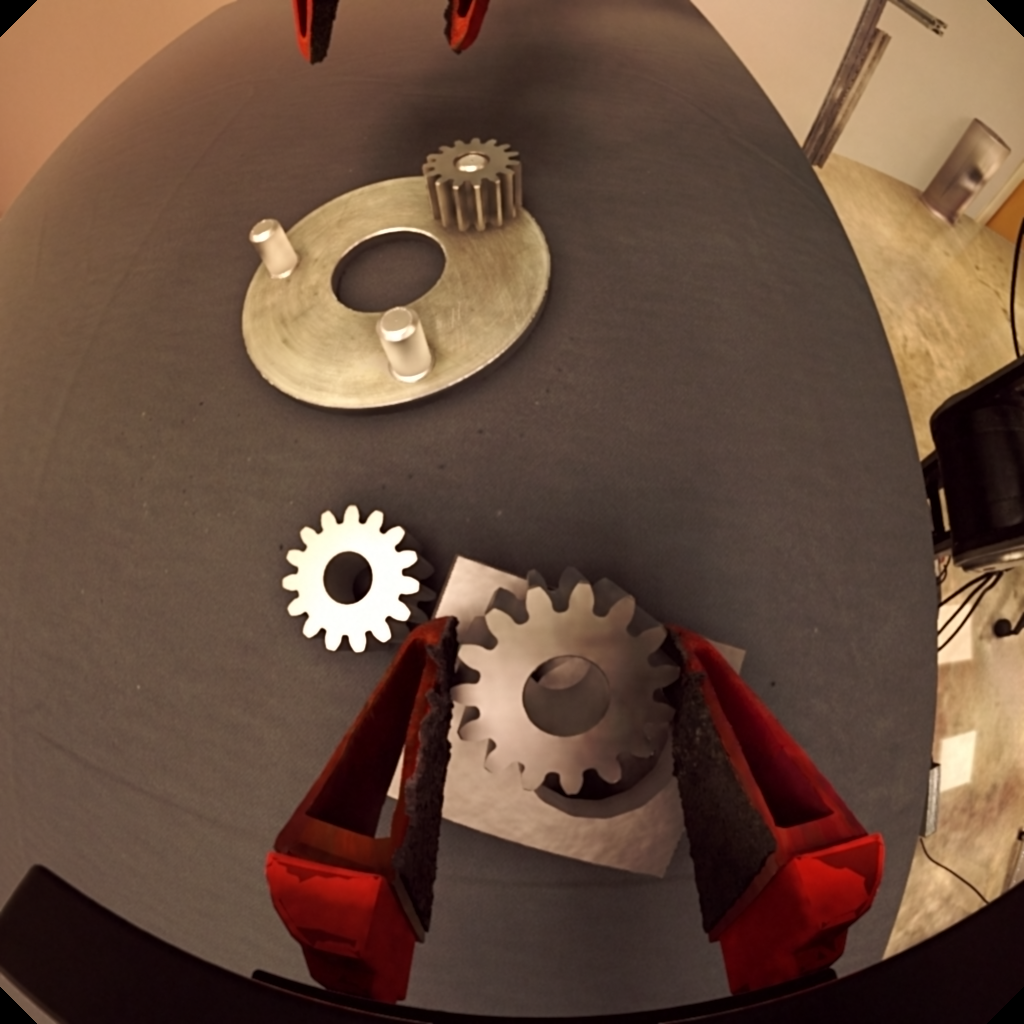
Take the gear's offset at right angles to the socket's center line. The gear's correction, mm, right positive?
11.5 mm
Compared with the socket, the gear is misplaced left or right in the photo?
Left
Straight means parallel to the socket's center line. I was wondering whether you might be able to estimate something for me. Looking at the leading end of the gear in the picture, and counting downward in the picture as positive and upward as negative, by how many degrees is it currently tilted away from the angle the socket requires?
-14°
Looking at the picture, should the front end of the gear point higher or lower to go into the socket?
lower
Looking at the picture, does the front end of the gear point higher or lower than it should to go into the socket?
higher
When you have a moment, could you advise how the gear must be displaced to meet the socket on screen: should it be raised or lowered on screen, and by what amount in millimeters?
Lowered, 20.9 mm
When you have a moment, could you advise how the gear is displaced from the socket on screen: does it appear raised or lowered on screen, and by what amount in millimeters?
Raised, 20.9 mm
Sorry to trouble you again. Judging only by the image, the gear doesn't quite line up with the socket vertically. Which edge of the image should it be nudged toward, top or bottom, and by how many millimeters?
Bottom, 20.9 mm
